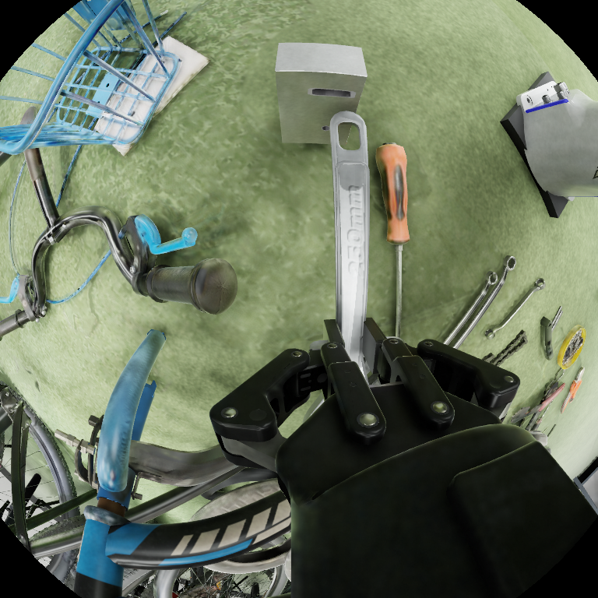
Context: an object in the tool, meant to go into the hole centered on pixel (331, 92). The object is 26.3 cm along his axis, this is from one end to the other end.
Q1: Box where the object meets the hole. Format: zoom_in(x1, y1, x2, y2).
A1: zoom_in(270, 80, 430, 240)
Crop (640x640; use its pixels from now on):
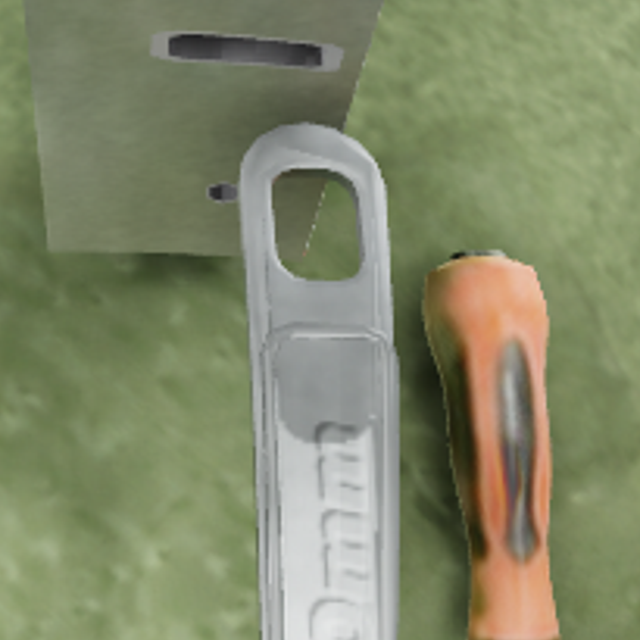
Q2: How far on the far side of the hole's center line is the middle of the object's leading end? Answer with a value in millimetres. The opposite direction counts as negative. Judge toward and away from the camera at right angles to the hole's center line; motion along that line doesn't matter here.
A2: 13.4
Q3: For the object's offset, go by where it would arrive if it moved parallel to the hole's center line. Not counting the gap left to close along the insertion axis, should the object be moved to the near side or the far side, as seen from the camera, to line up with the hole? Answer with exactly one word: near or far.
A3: near
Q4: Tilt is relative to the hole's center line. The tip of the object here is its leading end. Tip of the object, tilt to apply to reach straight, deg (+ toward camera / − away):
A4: -11.3°
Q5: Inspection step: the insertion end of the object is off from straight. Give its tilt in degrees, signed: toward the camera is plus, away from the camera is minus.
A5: 11.3°
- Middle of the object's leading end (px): [306, 127]
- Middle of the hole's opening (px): [247, 50]
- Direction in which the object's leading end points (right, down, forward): [-0.01, -0.98, -0.20]
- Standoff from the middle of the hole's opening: 7.0 mm
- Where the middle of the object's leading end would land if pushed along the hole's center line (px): [304, 100]
